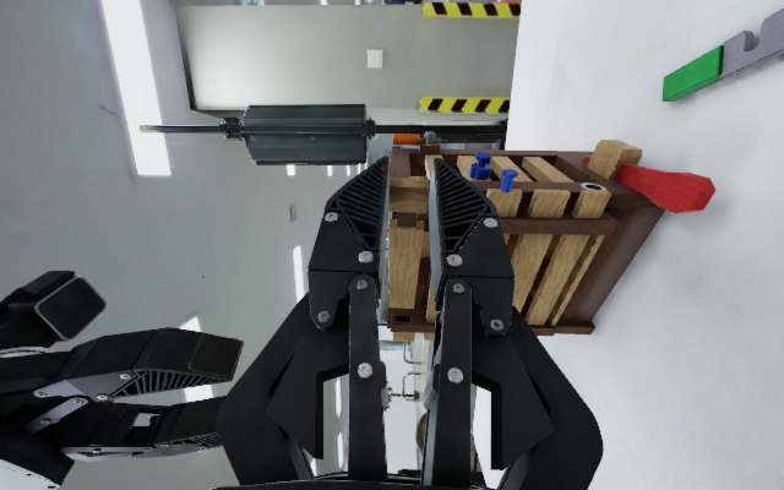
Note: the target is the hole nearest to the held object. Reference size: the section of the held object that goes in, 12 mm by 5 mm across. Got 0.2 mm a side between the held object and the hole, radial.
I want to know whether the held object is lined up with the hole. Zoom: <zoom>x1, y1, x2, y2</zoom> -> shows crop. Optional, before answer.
<zoom>350, 260, 480, 390</zoom>
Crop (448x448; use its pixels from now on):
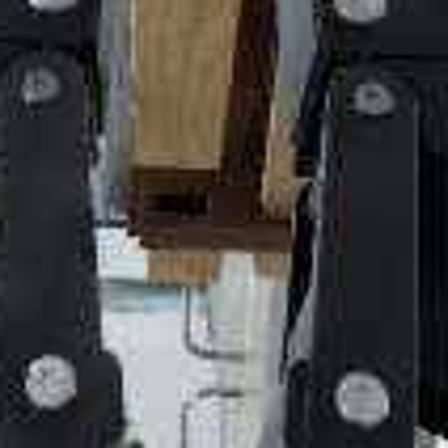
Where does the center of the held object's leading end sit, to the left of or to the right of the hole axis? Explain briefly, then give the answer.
Leading end at (176, 170), hole at (182, 203)
Gap along the axis ≈ 16.5 mm
Pushed straight in, it lands at (174, 210)
Its miss has a component of 7.4 px to the left
Scale that way ≈ 3.55 px/mm
Offset = 7.4 / 3.55 = 2.1 mm
Final answer: Left
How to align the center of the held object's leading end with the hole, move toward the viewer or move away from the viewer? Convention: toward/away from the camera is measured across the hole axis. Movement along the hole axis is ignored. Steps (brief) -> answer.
Leading end at (176, 170), hole at (182, 203)
Gap along the axis ≈ 16.5 mm
Pushed straight in, it lands at (174, 210)
Its miss has a component of 7.3 px toward the viewer
Scale that way ≈ 2.85 px/mm
Offset = 7.3 / 2.85 = 2.6 mm
Final answer: Away
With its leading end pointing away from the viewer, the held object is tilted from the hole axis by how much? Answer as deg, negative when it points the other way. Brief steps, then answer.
If it were straight, the held object would be seen about 41° from end-on
It's seen about 28° from end-on
Its rear end leans 41 - 28 = 13° toward the viewer, so its leading end points away from the viewer
Final answer: +13
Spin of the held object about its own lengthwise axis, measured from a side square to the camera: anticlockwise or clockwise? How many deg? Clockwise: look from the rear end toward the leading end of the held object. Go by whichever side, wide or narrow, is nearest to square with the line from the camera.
Can't tell exactly from this view: somewhere between 12 deg clockwise and 18 deg anticlockwise. A closer look or another angle would help.
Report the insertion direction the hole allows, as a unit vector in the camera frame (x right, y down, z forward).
[-0.01, 0.82, 0.58]
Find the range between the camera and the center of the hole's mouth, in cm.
27.1 cm
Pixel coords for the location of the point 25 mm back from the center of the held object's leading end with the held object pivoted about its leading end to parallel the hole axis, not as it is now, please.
(178, 104)
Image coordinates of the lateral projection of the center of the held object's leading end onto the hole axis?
(184, 164)
